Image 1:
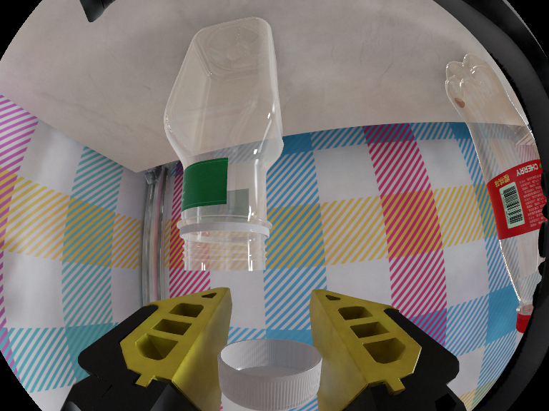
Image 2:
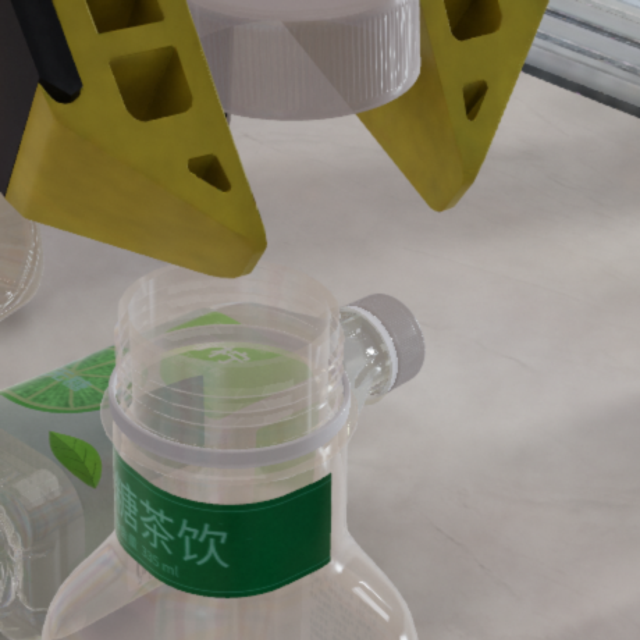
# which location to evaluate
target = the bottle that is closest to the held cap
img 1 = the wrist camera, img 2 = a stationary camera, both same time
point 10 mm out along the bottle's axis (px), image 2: (229, 254)
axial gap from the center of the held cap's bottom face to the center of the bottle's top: 34.4 mm
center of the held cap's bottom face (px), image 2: (294, 65)
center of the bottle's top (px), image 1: (225, 270)
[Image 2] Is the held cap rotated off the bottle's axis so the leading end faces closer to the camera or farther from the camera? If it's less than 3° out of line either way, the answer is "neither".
neither
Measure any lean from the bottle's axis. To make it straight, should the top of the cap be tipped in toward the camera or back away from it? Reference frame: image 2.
It should be tipped 2 degrees back away from the camera.
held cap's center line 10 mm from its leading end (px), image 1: (269, 374)
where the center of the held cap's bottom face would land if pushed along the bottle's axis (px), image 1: (265, 270)
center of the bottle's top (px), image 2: (230, 309)
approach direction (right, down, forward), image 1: [-0.05, -0.96, 0.28]
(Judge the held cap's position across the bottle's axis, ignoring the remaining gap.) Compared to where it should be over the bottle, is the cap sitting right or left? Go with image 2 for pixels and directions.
right
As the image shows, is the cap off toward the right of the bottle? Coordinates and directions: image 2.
Yes
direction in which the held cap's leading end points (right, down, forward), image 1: [0.02, -0.96, 0.29]
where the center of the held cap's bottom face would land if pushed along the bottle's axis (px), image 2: (291, 257)
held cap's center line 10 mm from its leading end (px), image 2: (291, 4)
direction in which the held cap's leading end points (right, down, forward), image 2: [-0.05, 0.77, 0.63]
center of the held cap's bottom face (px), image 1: (269, 353)
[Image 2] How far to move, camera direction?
18.2 mm toward the camera.
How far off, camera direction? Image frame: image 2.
18.2 mm too far from the camera.
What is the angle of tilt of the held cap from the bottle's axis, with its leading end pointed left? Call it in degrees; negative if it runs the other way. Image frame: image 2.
-4
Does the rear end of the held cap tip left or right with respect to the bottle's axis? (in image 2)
left
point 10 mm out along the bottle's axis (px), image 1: (225, 293)
